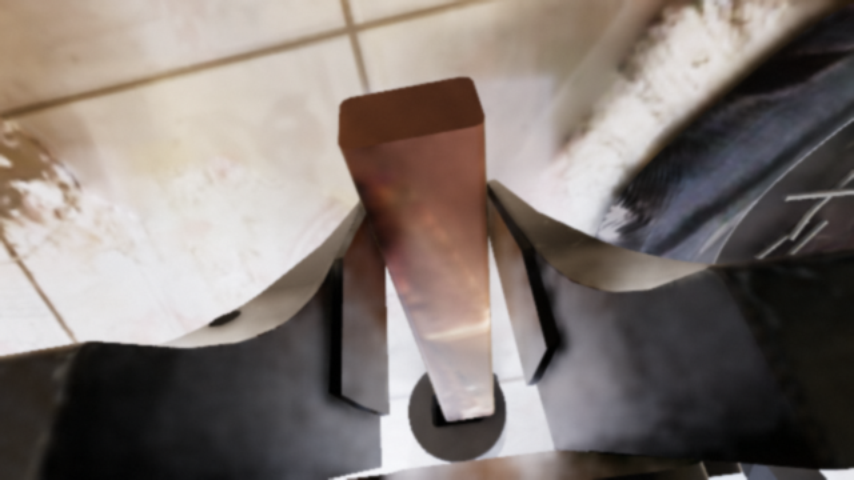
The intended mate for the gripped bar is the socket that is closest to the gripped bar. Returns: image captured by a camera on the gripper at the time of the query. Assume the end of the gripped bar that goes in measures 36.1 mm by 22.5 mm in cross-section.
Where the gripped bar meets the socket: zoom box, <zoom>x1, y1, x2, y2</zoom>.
<zoom>380, 300, 540, 460</zoom>
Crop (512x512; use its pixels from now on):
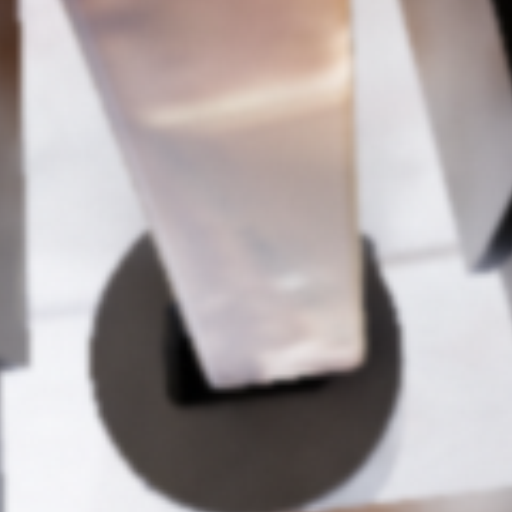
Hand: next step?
Move the gripped bar 9.0 mm to the left and 0.9 mm nearer to the camera. Then guide it straight in.
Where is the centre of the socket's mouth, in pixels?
(243, 345)
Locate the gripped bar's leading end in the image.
(279, 327)
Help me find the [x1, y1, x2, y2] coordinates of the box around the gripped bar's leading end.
[194, 266, 368, 390]
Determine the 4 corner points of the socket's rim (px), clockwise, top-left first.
(159, 304), (315, 283), (331, 388), (167, 409)
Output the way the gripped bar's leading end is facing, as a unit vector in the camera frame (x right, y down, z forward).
[0.14, 0.60, 0.79]
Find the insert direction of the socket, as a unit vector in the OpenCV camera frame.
[0.16, 0.61, 0.78]
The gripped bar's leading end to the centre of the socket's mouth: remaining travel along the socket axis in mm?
Hard to tell at this size: roughly 0 to 29 mm. A closer look would settle it.
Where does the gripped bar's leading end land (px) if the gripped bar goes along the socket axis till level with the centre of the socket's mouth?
(279, 328)
